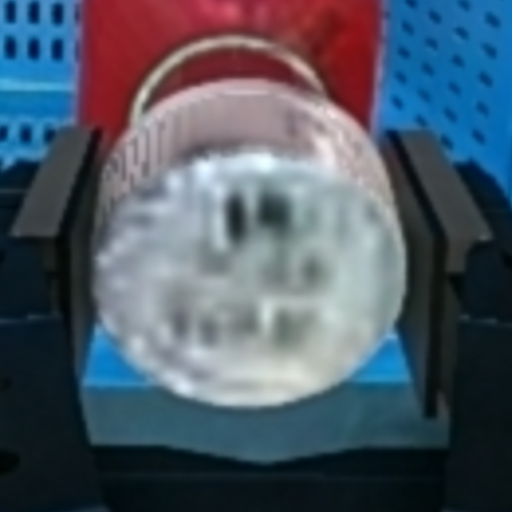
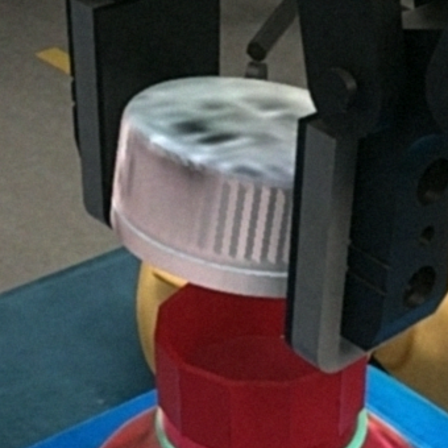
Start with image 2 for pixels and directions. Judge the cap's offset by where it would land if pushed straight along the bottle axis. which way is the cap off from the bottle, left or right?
left
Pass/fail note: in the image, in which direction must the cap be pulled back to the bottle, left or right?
Right
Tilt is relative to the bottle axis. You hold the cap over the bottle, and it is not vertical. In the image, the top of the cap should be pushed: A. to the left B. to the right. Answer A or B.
A
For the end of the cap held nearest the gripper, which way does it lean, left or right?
right
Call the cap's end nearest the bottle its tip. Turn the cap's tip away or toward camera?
away
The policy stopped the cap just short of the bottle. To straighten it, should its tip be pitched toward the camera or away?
Its tip should be pitched away from the camera.
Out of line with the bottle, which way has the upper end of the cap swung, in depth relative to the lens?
Away from the lens
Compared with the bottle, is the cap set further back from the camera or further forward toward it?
Further forward
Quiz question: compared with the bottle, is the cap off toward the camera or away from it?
Toward it
